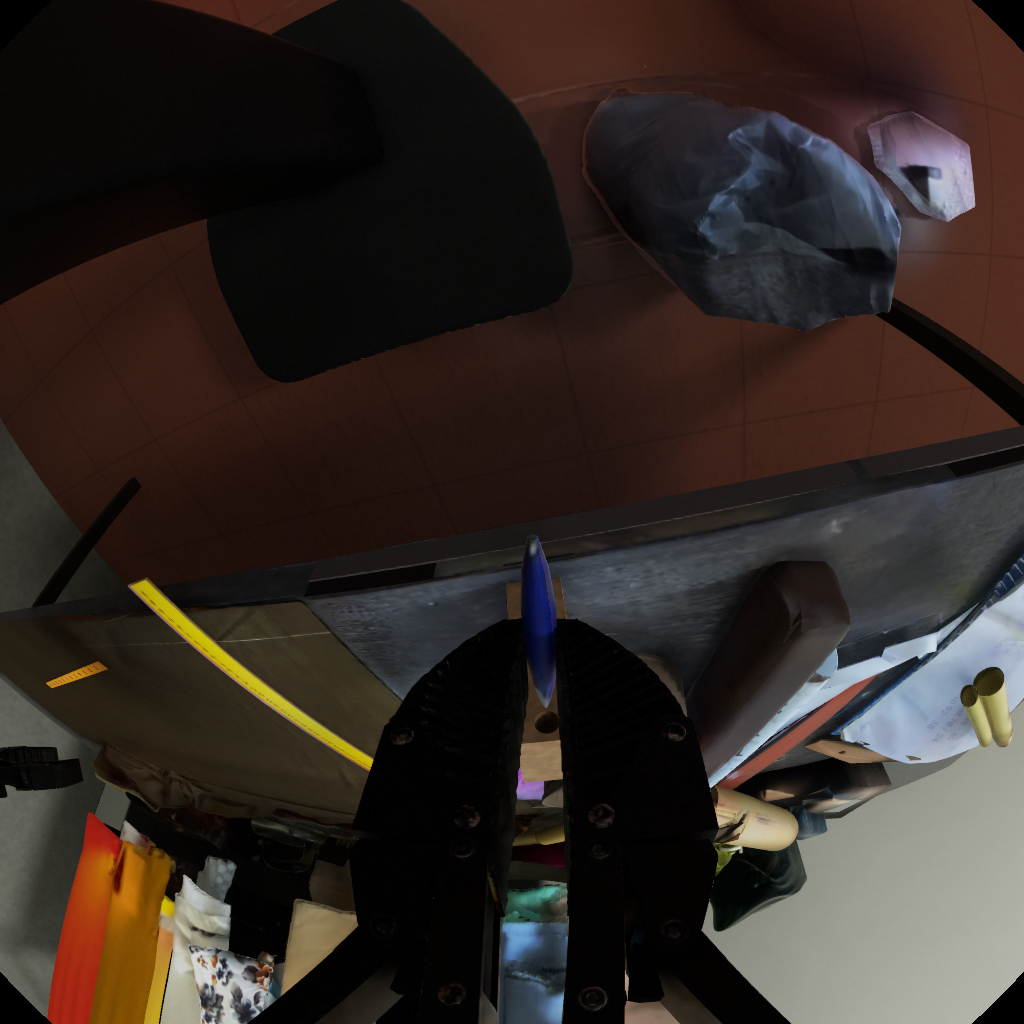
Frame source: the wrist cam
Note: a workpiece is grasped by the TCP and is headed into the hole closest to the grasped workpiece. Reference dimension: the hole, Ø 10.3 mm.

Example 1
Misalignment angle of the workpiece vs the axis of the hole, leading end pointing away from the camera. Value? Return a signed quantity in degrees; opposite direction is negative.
1
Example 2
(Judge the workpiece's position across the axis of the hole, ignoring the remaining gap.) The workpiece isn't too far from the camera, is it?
No, it isn't.
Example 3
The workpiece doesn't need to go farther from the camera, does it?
Yes, it does.
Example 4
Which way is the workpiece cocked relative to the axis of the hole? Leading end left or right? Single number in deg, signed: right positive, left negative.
0
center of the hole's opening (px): (546, 722)
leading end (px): (545, 706)
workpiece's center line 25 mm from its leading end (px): (543, 673)
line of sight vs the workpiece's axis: 25°
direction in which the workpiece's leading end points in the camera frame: [0.09, 0.75, 0.66]
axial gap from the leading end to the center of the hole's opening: 0.0226 m
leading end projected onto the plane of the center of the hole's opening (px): (547, 730)
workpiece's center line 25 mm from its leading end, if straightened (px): (543, 672)
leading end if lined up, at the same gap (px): (544, 697)
